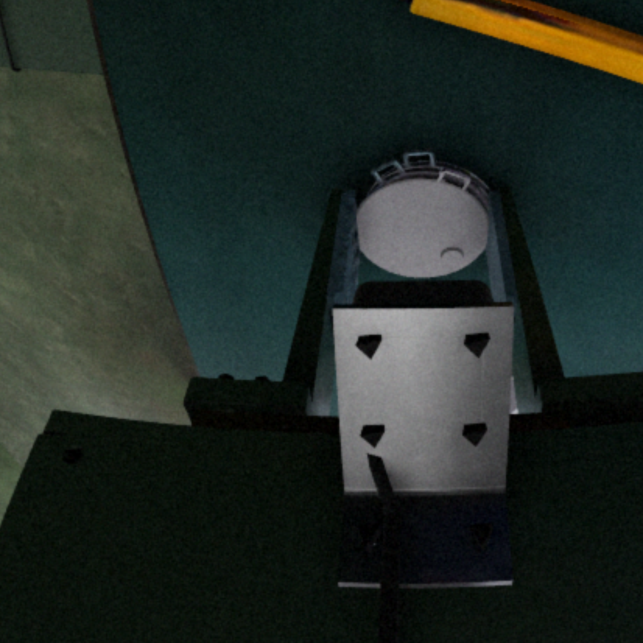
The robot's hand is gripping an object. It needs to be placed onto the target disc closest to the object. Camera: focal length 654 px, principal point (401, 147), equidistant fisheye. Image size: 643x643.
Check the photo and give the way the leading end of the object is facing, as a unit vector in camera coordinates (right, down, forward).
[0.04, -0.59, 0.80]

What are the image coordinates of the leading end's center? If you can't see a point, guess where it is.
(424, 223)

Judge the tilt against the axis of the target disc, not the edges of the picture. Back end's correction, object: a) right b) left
b

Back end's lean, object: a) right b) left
a

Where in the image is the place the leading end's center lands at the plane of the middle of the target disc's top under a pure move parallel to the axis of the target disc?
(425, 217)

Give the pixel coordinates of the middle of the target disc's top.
(425, 217)

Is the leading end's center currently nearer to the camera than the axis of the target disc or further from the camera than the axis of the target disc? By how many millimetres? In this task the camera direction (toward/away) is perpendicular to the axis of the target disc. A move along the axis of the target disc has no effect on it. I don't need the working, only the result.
0.0 mm
